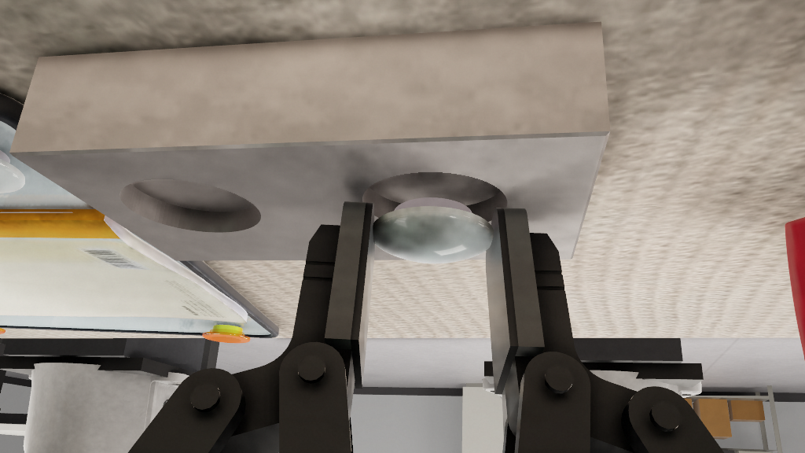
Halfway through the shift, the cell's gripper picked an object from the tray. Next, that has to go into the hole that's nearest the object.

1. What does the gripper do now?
Swing the object's back end 3 degrees away from the viewer, pivoting on its leading end. Then push it straight in.
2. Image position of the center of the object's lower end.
(432, 215)
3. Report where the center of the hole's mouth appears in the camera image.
(434, 204)
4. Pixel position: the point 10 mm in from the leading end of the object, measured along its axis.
(431, 253)
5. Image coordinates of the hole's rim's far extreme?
(433, 229)
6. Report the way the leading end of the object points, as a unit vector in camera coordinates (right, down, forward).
[0.05, -0.91, 0.41]
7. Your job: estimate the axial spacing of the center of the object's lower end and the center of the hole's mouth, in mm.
3
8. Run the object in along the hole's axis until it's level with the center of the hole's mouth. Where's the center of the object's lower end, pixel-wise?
(433, 205)
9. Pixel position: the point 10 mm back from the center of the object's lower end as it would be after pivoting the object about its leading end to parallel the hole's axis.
(431, 254)
